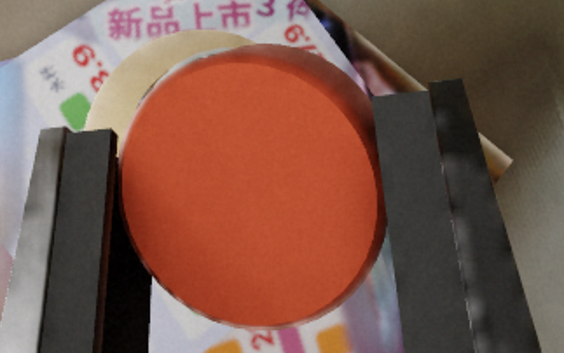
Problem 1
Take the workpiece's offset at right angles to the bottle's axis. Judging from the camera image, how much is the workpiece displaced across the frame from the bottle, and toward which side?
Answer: 4 mm toward the right
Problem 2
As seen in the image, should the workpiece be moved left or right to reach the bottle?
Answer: Left
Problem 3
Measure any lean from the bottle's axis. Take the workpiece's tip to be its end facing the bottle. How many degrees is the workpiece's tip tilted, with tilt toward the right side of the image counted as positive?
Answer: 23°
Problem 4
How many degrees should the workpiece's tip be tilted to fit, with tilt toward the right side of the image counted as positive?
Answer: -23°
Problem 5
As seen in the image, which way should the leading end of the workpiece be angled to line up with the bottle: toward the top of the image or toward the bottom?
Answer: bottom
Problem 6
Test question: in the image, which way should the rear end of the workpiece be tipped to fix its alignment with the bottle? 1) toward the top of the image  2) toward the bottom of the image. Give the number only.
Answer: 1
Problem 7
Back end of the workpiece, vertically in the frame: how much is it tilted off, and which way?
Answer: 13°, down
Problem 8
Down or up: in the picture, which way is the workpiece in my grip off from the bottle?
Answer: down
